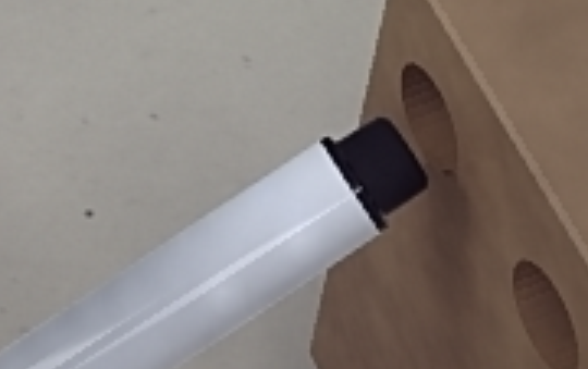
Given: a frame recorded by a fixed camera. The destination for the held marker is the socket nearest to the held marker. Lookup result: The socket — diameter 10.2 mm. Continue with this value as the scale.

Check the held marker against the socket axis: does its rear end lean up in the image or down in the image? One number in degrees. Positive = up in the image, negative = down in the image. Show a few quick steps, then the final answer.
Leading end at (408, 148)
30 mm back along its center line: (107, 347)
If it were straight, that would be at (71, 276)
The difference has a component of 82.0 px down in the image
At about 12.4 px/mm, that's 82.0 / 12.4 = 6.6 mm
Its rear end leans asin(6.6 / 30) = 13° that way, so its leading end points up in the image
So: -13

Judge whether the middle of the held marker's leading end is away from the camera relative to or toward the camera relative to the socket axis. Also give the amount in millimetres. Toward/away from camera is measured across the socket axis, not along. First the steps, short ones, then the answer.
Leading end at (408, 148), socket at (428, 119)
Gap along the axis ≈ 3.9 mm
Pushed straight in, it lands at (449, 132)
Its miss has a component of 14.5 px toward the camera
Scale that way ≈ 4.18 px/mm
Offset = 14.5 / 4.18 = 3.5 mm
So: Toward, 3.5 mm

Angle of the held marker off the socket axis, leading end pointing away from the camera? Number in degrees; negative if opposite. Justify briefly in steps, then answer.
If it were straight, the held marker would be seen about 70° from end-on
It's seen about 88° from end-on
Its rear end leans 88 - 70 = 18° away from the camera, so its leading end points toward the camera
So: -18
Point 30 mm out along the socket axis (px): (102, 242)
